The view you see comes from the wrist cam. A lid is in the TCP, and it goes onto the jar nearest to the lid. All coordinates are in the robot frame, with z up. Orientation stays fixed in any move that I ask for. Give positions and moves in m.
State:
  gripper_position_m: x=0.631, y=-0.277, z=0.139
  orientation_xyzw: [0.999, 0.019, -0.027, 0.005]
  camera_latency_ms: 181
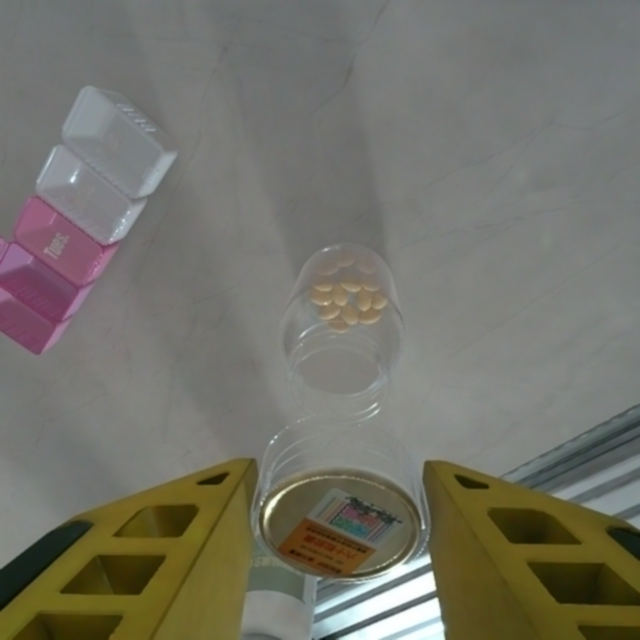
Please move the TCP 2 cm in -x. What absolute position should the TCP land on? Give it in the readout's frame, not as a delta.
x=0.611, y=-0.277, z=0.139

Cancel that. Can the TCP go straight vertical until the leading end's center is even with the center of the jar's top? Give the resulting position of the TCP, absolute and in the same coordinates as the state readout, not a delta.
x=0.631, y=-0.277, z=0.108
